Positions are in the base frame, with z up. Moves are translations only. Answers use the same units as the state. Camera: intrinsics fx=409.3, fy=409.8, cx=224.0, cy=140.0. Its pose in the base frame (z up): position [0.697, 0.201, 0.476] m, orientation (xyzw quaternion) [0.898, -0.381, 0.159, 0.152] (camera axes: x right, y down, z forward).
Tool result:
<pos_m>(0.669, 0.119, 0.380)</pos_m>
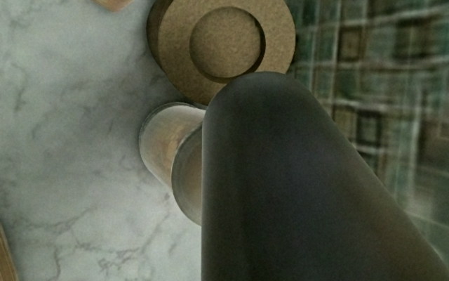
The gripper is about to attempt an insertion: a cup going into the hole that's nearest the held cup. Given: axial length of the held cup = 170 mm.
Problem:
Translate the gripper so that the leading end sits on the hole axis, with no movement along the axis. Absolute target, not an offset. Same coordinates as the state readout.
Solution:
(0.662, 0.106, 0.375)
